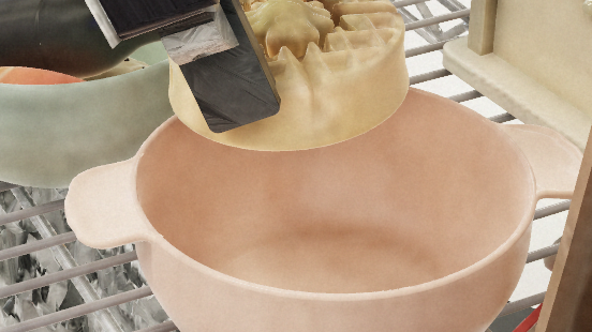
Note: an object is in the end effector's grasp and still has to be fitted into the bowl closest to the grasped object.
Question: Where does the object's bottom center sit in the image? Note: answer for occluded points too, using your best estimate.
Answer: (289, 92)
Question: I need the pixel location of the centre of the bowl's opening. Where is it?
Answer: (331, 174)
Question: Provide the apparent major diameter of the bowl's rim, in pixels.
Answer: 392 px
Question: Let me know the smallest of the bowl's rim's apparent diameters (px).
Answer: 212 px
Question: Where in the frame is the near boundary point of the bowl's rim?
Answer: (332, 292)
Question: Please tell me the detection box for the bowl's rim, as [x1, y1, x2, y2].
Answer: [136, 79, 527, 292]
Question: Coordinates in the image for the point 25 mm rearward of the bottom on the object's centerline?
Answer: (283, 18)
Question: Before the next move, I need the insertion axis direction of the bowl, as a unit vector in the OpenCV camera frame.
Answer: [0.00, 0.84, 0.55]
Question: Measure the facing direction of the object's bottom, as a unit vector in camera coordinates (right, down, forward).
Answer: [0.08, 0.84, 0.54]
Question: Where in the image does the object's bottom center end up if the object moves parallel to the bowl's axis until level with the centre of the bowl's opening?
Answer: (288, 124)
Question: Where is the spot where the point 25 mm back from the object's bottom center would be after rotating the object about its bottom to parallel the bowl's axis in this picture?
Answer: (289, 18)
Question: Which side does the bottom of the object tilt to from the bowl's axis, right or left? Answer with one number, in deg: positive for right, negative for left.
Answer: 4.2
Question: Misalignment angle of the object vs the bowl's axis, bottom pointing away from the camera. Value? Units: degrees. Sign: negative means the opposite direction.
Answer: -0.3
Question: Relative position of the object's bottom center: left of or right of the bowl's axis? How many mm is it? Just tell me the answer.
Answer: Left, 13.2 mm
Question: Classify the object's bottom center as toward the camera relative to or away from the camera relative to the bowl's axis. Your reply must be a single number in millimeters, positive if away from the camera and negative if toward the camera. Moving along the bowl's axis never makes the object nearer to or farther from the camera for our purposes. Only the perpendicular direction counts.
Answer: 28.1
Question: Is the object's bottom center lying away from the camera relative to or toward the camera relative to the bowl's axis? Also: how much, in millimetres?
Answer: Away, 28.1 mm
